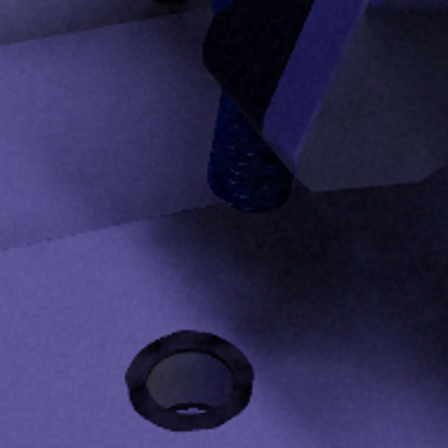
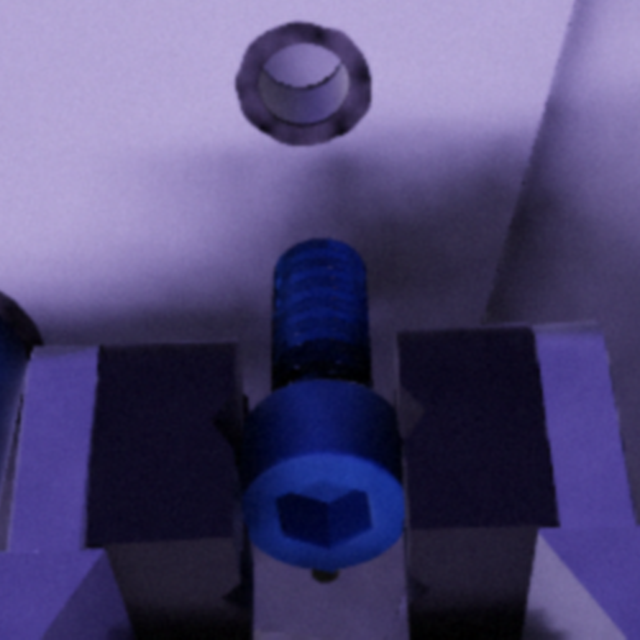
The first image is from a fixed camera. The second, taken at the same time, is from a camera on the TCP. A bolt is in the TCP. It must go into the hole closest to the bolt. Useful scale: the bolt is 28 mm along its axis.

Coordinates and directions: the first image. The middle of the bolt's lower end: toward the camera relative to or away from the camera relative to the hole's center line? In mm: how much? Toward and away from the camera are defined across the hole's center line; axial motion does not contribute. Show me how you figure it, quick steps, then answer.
The first image: leading end at (248, 185), hole at (190, 380)
The second image: leading end at (319, 271), hole at (303, 85)
Let g be the gap along the axis, d the offset away from the first image's camera, and s the offset to the right in the first image
s ≈ 5.8 mm
In the first image it looks 18.0 mm out along the axis: 0.65 g + 0.76 d - 0.02 s = 18.0
In the second image it looks -0.1 mm across the axis (right is positive): 0.85 d - 0.53 s = -0.1
Solving: g = 23.8 mm, d = 3.5 mm
So: 3.5 mm away
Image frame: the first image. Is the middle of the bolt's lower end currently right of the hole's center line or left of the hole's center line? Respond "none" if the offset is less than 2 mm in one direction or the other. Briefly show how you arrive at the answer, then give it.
Leading end at (248, 185), hole at (190, 380)
Gap along the axis ≈ 23.7 mm
Pushed straight in, it lands at (246, 354)
Its miss has a component of 56.6 px right
Scale that way ≈ 9.83 px/mm
Offset = 56.6 / 9.83 = 5.8 mm
So: Right
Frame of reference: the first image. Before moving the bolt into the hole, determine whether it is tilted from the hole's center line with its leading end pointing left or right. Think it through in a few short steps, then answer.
Leading end at (248, 185)
10 mm back along its center line: (264, 102)
If it were straight, that would be at (249, 104)
The difference has a component of 14.8 px right
At about 11.19 px/mm, that's 14.8 / 11.19 = 1.3 mm
Its tail end leans asin(1.3 / 10) = 7° that way, so its leading end points left
So: Left
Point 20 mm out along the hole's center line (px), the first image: (187, 240)
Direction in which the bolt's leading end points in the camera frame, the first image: [-0.17, 0.69, 0.70]
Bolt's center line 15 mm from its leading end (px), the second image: (322, 390)
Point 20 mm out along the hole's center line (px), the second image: (312, 181)
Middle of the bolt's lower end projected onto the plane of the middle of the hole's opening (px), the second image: (308, 148)
